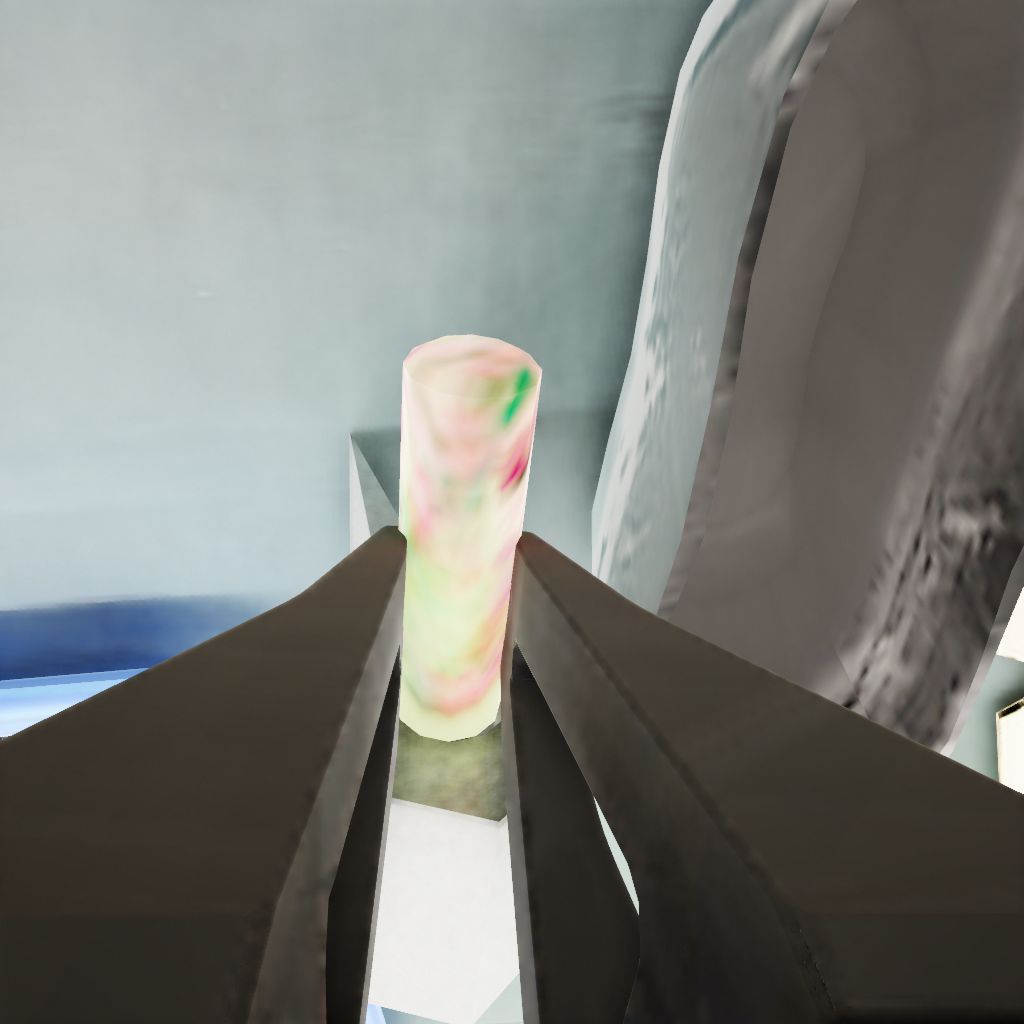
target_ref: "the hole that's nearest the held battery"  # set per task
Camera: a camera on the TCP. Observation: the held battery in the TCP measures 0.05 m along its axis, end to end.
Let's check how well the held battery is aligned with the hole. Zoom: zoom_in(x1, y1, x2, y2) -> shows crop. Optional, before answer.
zoom_in(180, 400, 640, 860)
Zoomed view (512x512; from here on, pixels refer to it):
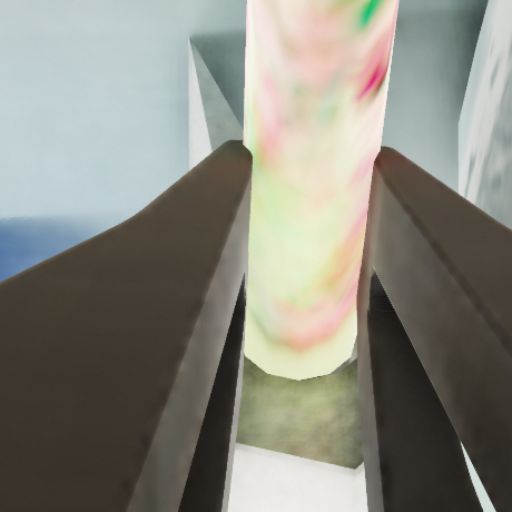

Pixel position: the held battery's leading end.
(297, 339)

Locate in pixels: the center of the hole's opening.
(300, 327)

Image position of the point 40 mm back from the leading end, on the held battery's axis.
(319, 48)

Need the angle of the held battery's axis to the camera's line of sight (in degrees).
42.7°

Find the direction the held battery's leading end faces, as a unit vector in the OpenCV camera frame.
[-0.10, 0.82, 0.57]

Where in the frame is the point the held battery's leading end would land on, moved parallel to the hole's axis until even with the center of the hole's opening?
(296, 345)

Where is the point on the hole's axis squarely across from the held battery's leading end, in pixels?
(301, 321)

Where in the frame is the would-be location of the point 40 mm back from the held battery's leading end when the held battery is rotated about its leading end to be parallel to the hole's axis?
(322, 48)

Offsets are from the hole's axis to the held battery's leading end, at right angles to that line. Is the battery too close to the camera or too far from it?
Too close

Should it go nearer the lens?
No

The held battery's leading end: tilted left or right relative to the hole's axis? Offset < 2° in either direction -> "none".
none

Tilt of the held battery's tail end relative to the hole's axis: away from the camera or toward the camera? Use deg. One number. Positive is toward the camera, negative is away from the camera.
0.1

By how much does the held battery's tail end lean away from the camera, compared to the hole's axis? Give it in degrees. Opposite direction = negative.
-0.1

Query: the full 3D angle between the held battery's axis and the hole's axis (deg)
0.3°
